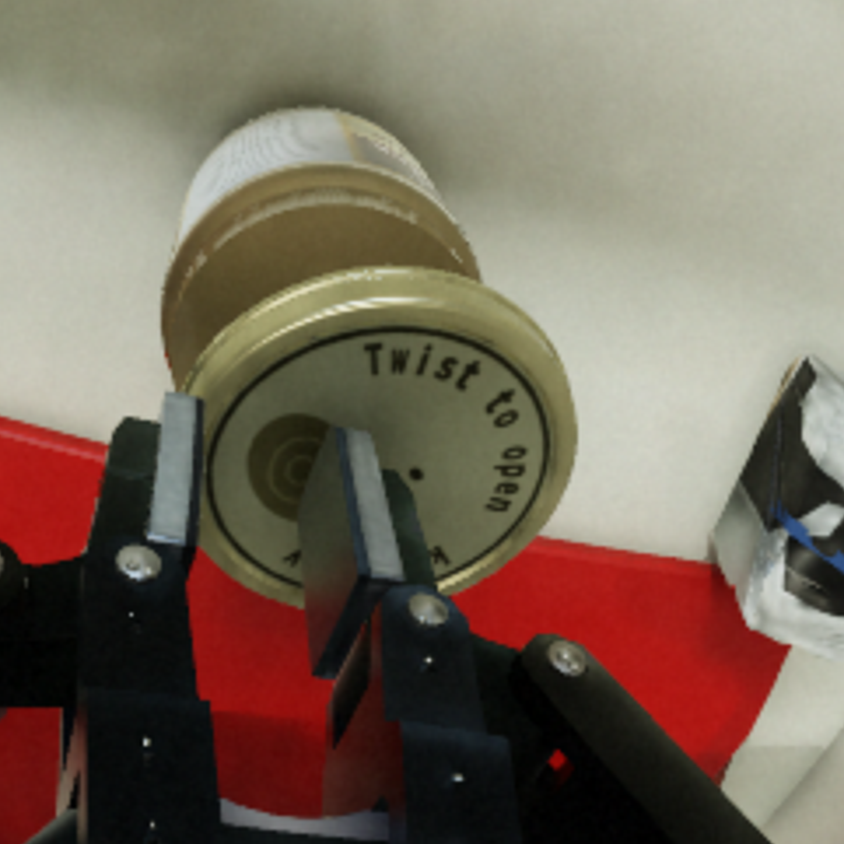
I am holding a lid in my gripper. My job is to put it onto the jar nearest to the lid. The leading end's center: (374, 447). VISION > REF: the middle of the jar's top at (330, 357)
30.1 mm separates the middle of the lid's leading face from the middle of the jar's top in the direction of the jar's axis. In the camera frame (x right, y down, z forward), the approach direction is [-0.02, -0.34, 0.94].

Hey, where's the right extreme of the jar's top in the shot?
(488, 326)

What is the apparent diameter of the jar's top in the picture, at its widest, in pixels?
319

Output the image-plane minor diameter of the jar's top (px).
285

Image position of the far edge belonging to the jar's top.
(355, 489)

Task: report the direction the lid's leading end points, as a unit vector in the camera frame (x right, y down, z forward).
[-0.05, -0.43, 0.90]

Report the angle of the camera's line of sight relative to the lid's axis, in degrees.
39

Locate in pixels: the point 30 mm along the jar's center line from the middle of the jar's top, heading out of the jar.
(342, 431)

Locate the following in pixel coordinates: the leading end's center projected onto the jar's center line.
(342, 432)

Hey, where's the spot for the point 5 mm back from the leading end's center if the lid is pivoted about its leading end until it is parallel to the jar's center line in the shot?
(377, 461)

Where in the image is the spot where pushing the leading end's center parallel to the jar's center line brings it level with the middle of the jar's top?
(358, 371)

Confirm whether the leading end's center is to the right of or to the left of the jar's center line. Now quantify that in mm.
5.2 mm right

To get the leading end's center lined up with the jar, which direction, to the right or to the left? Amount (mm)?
5.2 mm left

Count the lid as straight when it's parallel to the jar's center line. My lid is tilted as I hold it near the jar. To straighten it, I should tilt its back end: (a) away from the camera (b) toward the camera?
b

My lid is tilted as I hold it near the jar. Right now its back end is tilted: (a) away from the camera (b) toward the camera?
a

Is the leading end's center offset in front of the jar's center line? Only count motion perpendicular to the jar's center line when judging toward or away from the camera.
no

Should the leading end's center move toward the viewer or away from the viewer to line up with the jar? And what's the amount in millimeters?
4.4 mm toward
